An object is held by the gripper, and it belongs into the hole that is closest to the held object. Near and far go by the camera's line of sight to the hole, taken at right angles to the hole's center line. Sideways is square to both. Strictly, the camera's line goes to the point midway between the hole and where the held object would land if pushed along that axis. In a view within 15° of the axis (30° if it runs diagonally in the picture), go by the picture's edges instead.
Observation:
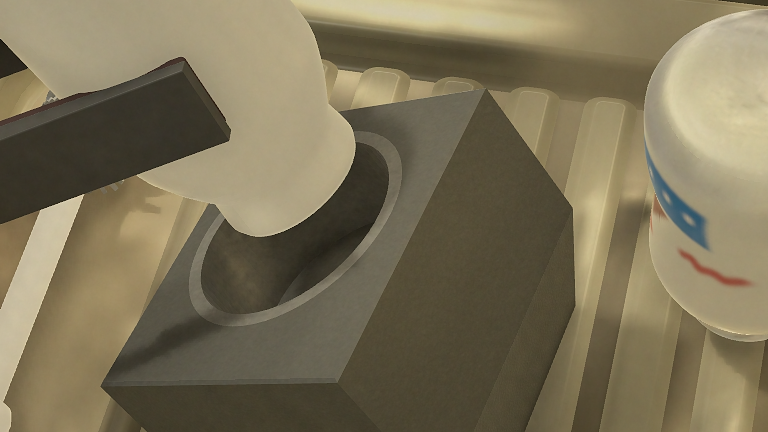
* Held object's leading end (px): [294, 179]
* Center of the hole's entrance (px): [293, 225]
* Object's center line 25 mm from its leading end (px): [231, 109]
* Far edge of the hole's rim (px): [258, 183]
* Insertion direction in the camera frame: [0.53, 0.66, 0.53]
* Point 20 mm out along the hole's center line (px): [244, 169]
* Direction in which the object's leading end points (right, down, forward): [0.55, 0.64, 0.54]
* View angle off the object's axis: 60 degrees
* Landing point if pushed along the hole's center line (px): [314, 203]

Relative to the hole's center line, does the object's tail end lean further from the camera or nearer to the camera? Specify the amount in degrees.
0 degrees

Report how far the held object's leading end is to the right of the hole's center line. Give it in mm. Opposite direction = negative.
7.4

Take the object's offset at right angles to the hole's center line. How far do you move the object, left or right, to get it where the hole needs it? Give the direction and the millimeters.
7.4 mm left

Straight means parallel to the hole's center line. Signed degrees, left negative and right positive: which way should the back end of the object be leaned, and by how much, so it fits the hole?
+2°

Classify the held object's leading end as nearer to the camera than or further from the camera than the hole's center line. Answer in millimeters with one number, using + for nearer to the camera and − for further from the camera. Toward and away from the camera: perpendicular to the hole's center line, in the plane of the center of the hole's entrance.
-1.4
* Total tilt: 2 degrees
